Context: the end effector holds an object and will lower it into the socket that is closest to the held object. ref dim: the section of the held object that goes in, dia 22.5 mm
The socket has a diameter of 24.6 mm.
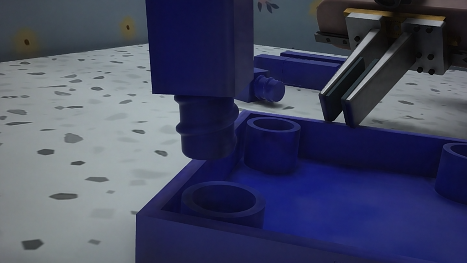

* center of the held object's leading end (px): (208, 150)
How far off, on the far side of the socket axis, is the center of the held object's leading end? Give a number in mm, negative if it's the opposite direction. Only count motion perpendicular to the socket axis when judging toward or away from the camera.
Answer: 5.0
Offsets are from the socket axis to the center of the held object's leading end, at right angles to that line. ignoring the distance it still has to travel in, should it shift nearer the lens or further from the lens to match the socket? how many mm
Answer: nearer the lens, 5.0 mm
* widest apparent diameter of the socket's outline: 65 px
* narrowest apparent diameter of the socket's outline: 28 px
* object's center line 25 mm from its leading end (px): (206, 87)
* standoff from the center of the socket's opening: 16.9 mm
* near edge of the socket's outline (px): (223, 212)
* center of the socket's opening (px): (223, 197)
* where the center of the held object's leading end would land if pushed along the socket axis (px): (206, 191)
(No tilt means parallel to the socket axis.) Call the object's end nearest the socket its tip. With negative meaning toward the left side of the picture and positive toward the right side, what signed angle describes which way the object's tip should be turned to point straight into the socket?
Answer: -5°
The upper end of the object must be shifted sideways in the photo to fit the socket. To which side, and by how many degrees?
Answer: Right, 5°
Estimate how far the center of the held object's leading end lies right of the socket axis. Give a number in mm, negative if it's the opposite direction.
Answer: -7.1
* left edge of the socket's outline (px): (191, 195)
